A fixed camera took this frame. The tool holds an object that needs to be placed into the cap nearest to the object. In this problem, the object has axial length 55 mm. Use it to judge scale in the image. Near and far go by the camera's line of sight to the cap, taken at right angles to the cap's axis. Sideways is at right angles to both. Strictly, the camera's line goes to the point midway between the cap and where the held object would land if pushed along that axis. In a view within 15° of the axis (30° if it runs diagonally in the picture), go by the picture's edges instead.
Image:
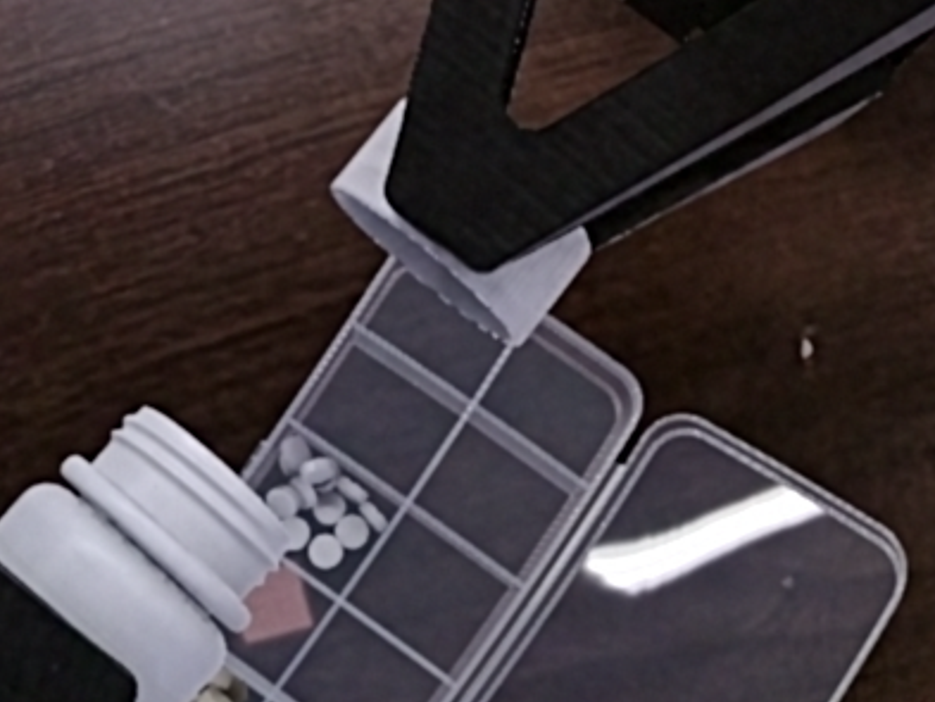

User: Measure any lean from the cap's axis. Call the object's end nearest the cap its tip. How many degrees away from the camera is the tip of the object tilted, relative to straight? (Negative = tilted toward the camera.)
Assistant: 13°
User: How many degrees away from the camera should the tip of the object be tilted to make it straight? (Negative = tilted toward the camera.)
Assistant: -13°
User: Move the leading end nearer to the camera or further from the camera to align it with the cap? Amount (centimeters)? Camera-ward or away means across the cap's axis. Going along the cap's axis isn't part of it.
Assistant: Hard to tell from this view: probably between 0.80 cm nearer and 0.30 cm further. A closer look or another angle would help.
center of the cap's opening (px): (424, 266)
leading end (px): (218, 474)
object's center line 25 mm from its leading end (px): (82, 624)
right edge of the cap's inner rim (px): (509, 340)
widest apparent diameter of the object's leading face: 201 px
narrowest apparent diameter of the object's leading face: 21 px
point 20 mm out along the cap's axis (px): (321, 392)
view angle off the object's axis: 84°
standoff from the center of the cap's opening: 3.60 cm
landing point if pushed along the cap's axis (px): (404, 250)
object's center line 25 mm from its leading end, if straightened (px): (93, 622)
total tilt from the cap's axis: 14°
